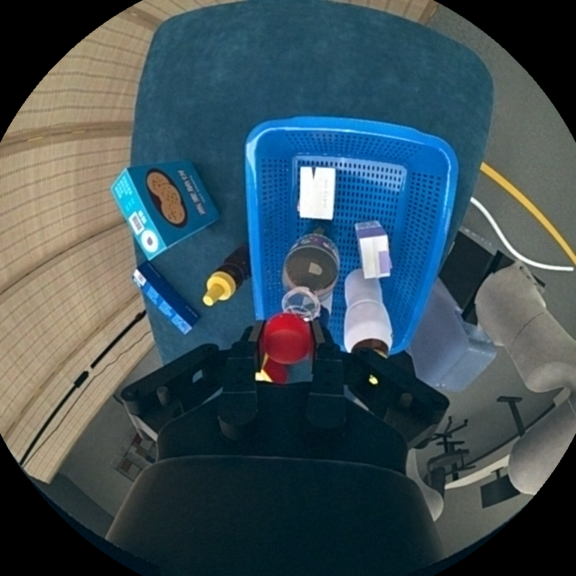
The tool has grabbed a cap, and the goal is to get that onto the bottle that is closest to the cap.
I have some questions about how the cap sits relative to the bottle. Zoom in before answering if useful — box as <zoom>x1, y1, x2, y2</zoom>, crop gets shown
<zoom>210, 260, 330, 380</zoom>
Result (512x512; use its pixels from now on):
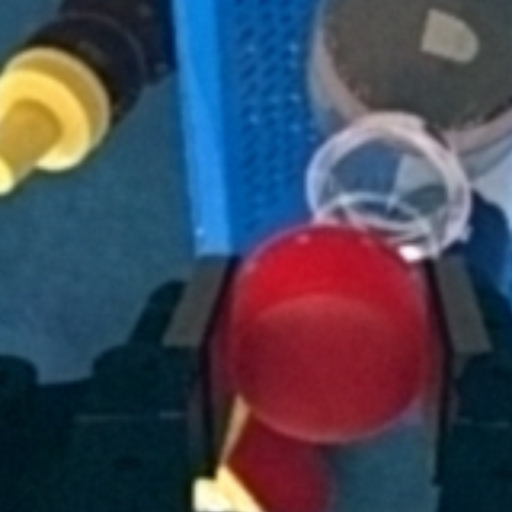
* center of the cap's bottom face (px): x=329, y=307
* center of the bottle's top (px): x=372, y=247
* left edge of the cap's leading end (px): x=235, y=286
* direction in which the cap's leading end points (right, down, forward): [0.01, -0.37, 0.93]
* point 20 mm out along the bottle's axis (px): x=351, y=319
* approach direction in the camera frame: [0.21, -0.50, 0.84]
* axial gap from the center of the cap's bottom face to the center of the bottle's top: 26.1 mm
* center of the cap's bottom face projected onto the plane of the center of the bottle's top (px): x=360, y=212
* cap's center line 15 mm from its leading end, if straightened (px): x=307, y=373
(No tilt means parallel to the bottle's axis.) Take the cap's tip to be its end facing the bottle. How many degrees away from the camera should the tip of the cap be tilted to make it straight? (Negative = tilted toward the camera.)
-12°
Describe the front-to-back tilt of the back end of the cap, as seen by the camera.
Leaning toward the camera
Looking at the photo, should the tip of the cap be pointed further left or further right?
It should be pointed further right.
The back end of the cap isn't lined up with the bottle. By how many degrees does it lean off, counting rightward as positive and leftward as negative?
+9°
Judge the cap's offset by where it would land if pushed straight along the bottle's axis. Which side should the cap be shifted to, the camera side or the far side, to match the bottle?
The far side, 7.1 mm.
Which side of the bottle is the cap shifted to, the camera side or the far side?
The camera side, 7.1 mm.
